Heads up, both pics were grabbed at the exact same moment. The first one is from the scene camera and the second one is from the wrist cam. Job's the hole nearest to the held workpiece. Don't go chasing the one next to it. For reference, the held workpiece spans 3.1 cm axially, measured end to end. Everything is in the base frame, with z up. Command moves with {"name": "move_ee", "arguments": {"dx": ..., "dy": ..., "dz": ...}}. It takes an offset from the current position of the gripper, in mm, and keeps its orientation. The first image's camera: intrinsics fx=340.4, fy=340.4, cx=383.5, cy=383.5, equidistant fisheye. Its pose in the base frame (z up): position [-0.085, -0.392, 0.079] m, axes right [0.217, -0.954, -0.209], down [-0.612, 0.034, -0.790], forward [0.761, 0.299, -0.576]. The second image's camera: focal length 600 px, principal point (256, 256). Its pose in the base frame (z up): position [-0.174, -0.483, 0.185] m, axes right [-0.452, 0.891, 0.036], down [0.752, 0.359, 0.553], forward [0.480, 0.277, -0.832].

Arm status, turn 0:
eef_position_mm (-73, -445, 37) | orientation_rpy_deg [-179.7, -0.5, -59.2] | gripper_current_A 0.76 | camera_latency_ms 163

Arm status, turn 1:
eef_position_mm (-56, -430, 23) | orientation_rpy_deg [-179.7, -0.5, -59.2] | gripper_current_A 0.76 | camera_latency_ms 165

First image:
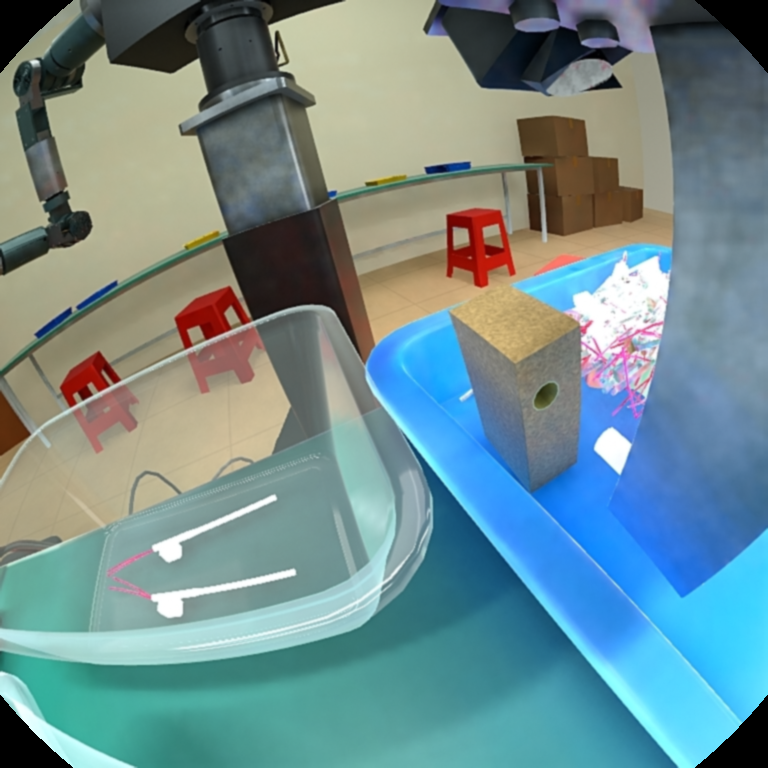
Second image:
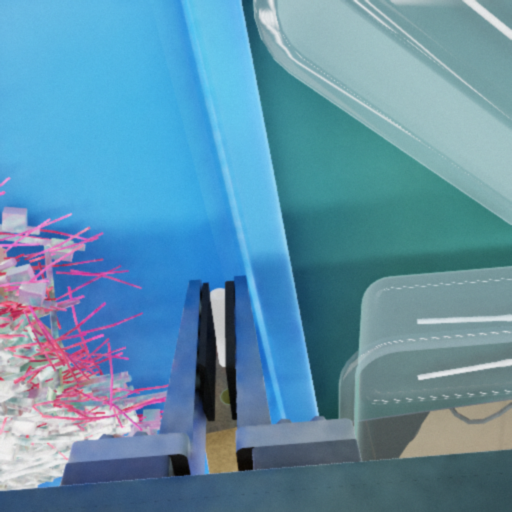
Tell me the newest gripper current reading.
0.76 A
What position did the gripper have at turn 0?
(-73, -445, 37)
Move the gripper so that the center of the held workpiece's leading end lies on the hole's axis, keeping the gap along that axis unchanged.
{"name": "move_ee", "arguments": {"dx": 0, "dy": 0, "dz": -3}}
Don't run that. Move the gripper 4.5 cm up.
{"name": "move_ee", "arguments": {"dx": 0, "dy": 0, "dz": 45}}
